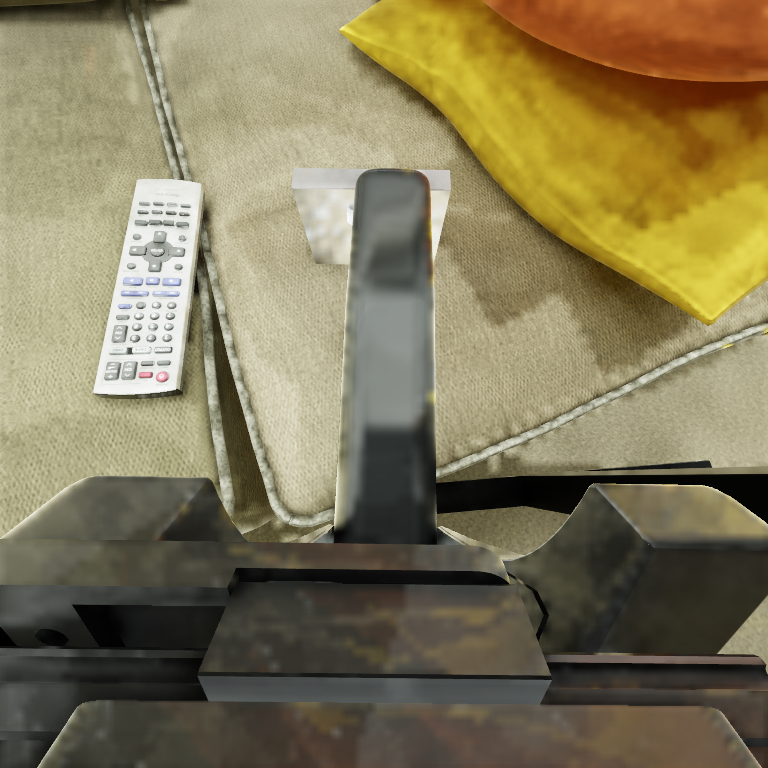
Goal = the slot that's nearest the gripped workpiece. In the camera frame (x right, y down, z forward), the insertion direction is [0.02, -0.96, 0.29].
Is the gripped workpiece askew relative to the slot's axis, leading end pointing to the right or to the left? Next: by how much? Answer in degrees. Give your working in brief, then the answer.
Leading end at (393, 179)
50 mm back along its center line: (391, 260)
If it were straight, that would be at (392, 252)
The difference has a component of 0.5 px to the left
At about 1.89 px/mm, that's 0.5 / 1.89 = 0.3 mm
Its back end leans asin(0.3 / 50) = 0° that way
Final answer: 0°
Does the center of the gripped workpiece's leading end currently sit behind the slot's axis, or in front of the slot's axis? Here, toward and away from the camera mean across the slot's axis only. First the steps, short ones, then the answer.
Leading end at (393, 179), slot at (380, 215)
Gap along the axis ≈ 2.6 mm
Pushed straight in, it lands at (393, 175)
Its miss has a component of 39.7 px toward the viewer
Scale that way ≈ 1.42 px/mm
Offset = 39.7 / 1.42 = 28.0 mm
Final answer: in front
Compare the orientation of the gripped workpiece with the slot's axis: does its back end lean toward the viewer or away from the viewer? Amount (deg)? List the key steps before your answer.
If it were straight, the gripped workpiece would be seen about 40° from end-on
It's seen about 48° from end-on
Its back end leans 48 - 40 = 8° away from the viewer, so its leading end points toward the viewer
Final answer: 8° away
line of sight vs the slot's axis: 45°
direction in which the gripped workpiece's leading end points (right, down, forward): [0.02, -0.99, 0.15]
